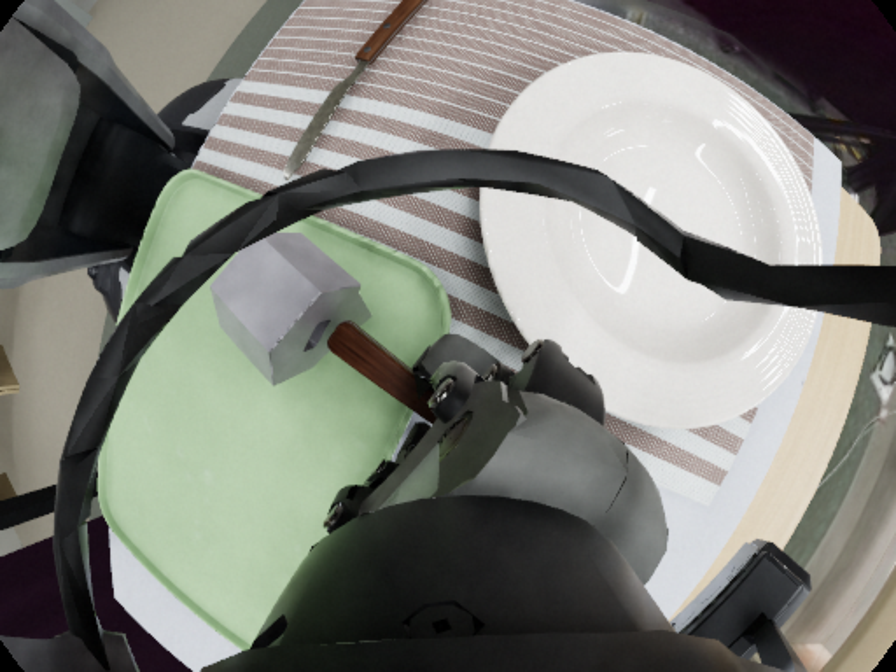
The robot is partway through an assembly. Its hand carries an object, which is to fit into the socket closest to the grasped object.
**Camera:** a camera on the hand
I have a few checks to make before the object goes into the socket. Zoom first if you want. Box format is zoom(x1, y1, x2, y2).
zoom(280, 260, 460, 440)
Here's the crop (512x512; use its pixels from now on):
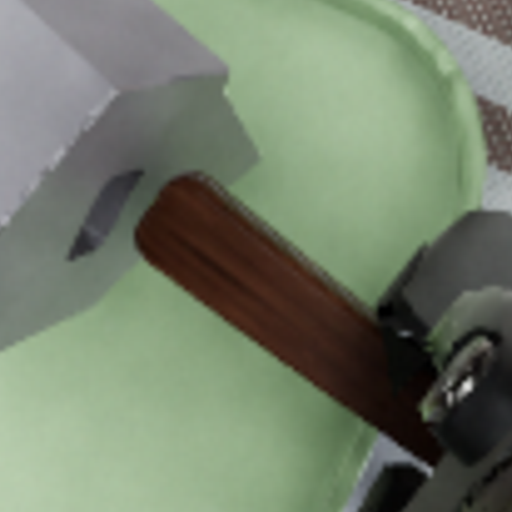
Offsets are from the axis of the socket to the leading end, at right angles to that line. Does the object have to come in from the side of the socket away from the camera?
Yes
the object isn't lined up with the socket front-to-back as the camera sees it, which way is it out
back, away from the camera
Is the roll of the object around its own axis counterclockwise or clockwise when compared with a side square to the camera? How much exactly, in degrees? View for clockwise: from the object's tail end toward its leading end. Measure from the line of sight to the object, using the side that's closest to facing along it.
counterclockwise, 21 deg
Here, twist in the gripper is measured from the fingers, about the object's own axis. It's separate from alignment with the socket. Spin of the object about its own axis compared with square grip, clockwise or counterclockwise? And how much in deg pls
counterclockwise, 7 deg
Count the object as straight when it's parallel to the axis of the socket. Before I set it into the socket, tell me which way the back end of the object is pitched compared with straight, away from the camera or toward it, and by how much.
Away from the camera by 12°
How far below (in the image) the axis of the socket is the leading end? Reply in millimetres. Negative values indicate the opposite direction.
-7
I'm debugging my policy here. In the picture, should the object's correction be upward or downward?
Downward
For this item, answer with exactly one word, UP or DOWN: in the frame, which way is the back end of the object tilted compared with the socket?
UP
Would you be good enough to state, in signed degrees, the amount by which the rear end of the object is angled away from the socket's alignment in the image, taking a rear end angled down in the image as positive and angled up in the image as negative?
-5°
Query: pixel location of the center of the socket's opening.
(103, 215)
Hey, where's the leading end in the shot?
(155, 201)
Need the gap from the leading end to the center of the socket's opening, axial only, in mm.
3 mm
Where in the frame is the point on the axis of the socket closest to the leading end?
(118, 229)
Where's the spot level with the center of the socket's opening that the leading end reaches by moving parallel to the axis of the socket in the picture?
(141, 187)
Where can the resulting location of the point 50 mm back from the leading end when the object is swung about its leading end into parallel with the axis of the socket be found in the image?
(389, 410)
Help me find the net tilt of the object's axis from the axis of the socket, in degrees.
13 deg
